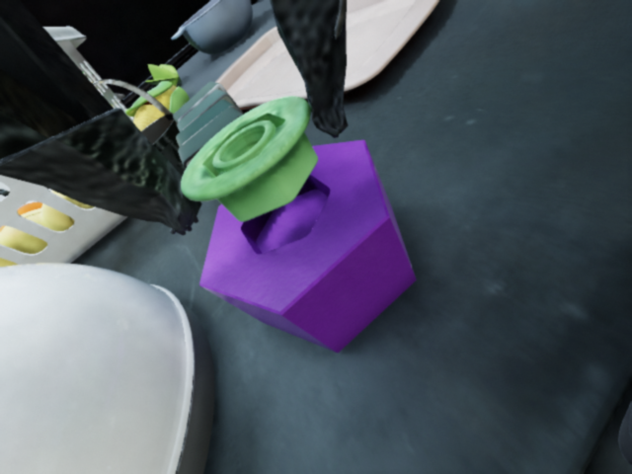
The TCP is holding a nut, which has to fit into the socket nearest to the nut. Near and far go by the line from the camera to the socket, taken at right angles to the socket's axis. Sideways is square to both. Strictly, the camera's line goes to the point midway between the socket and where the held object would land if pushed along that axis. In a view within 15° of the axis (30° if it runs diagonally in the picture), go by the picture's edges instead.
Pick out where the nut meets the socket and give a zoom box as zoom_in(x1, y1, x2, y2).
zoom_in(170, 80, 410, 320)
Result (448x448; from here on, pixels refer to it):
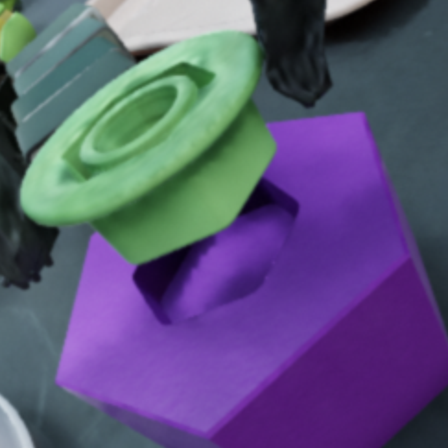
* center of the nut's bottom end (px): (190, 191)
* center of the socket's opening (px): (211, 242)
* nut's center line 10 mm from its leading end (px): (146, 133)
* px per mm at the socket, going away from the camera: 3.8
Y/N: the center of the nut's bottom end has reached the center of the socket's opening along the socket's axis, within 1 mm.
no
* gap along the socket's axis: 10 mm
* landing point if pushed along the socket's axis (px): (228, 239)
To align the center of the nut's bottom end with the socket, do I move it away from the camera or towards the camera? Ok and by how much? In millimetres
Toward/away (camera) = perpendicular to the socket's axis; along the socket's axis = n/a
away, 2 mm
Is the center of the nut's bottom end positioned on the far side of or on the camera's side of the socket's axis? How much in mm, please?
camera's side, 2 mm
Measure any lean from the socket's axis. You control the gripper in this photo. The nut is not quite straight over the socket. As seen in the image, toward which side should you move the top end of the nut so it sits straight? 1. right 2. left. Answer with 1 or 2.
2
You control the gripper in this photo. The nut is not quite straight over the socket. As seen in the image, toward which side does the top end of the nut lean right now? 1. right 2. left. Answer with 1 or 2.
1
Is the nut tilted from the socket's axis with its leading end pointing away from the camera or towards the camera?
towards
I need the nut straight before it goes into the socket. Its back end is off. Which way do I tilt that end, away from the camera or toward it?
Toward the camera.
